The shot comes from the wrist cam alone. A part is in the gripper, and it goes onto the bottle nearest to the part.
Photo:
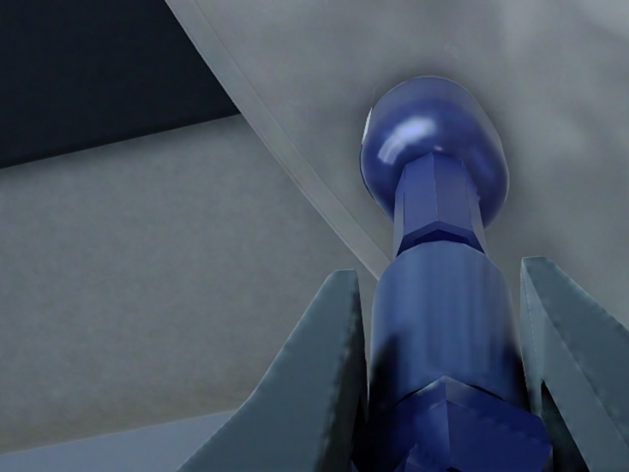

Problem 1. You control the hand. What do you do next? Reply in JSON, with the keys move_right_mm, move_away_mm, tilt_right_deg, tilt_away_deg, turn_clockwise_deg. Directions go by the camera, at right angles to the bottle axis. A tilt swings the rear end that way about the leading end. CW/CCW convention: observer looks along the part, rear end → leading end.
{"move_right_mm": 0.0, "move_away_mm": 0.5, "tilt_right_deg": -1, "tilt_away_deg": 3, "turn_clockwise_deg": 0}
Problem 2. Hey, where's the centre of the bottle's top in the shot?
(440, 265)
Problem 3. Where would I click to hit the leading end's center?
(442, 304)
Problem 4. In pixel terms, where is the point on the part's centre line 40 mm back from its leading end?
(451, 453)
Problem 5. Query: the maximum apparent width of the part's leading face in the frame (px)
137 px
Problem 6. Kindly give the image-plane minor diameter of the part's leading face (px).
126 px
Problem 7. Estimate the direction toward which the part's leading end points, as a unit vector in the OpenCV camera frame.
[0.05, -0.24, 0.97]
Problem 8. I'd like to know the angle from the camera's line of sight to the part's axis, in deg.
24 degrees
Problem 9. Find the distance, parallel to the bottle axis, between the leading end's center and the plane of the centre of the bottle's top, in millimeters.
15 mm
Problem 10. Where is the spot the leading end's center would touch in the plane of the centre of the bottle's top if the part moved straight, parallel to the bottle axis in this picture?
(440, 262)
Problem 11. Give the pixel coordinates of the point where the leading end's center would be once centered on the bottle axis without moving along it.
(442, 308)
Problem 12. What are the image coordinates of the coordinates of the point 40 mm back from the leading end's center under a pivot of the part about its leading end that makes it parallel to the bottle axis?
(448, 468)
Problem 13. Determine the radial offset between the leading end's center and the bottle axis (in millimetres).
1 mm
